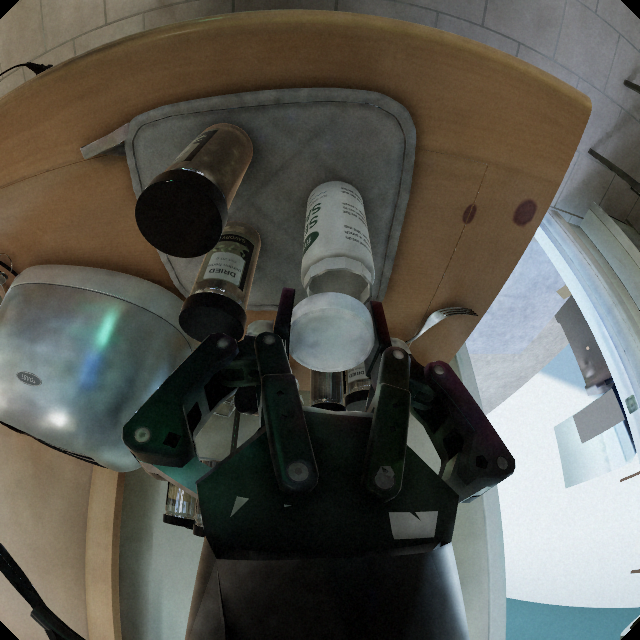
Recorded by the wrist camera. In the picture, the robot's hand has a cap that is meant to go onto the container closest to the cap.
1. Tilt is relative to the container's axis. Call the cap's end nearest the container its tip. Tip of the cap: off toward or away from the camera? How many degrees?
Away, 13°
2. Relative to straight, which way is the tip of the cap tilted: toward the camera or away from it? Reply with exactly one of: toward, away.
away
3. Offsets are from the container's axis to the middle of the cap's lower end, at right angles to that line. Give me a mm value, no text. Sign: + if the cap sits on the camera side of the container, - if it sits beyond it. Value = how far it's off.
-4.3
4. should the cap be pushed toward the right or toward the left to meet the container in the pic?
toward the right
